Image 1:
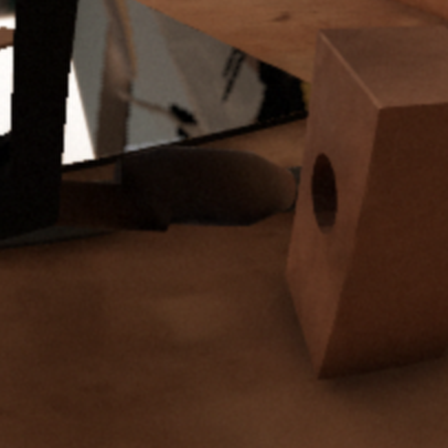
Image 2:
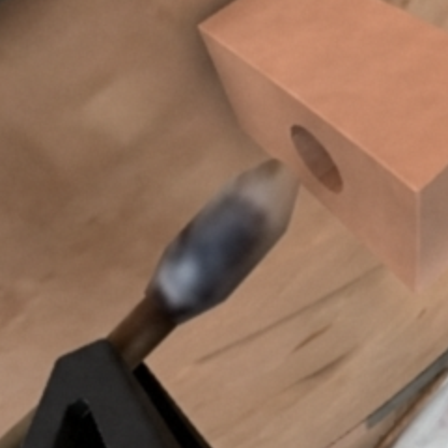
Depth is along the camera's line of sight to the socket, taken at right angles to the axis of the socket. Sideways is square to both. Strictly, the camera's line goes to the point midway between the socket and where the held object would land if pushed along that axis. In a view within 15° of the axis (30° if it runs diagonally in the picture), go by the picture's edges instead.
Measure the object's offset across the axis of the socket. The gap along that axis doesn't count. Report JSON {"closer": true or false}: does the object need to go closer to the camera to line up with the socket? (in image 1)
{"closer": true}

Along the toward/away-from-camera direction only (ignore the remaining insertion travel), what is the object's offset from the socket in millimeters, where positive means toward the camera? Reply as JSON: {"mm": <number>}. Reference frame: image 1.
{"mm": -2.7}

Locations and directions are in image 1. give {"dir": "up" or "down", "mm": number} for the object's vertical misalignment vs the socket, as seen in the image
{"dir": "up", "mm": 1.7}

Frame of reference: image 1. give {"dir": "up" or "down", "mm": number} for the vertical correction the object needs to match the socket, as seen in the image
{"dir": "down", "mm": 1.7}

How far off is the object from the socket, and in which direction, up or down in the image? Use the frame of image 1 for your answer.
1.7 mm up

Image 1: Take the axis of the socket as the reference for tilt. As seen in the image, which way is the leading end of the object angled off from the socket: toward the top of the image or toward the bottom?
bottom

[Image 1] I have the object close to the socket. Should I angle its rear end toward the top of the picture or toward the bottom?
Bottom

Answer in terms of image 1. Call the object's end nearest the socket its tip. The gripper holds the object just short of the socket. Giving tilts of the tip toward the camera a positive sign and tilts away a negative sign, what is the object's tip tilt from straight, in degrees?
-13°

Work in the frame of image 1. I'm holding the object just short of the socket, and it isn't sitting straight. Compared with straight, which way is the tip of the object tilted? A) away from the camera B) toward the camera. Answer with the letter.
A
